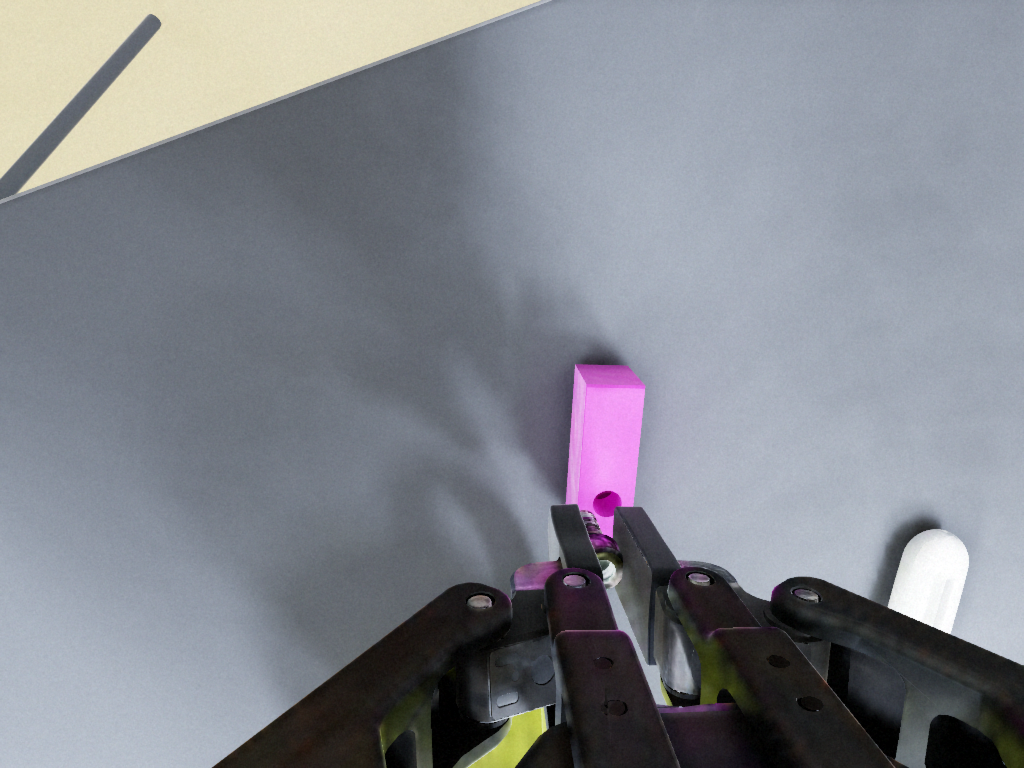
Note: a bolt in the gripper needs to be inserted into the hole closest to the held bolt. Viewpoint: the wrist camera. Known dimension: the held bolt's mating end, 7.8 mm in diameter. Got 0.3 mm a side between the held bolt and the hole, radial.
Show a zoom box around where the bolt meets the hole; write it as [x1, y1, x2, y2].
[510, 440, 640, 570]
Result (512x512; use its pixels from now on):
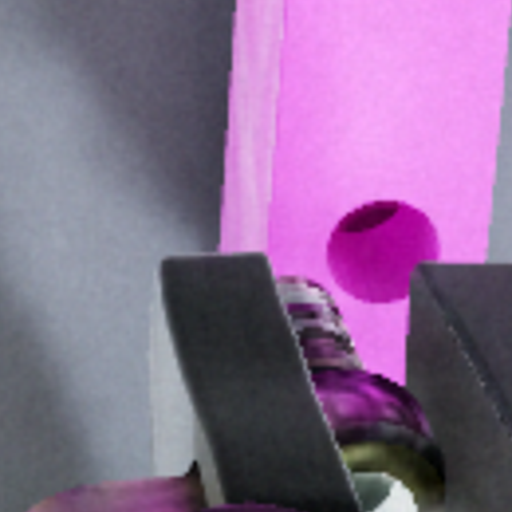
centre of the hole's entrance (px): (383, 252)
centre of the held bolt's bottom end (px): (286, 323)
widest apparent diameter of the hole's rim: 116 px
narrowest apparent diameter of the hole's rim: 102 px
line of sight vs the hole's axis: 29°
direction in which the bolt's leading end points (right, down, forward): [-0.09, -0.30, 0.95]
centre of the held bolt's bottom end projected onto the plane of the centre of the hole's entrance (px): (275, 289)
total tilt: 3°
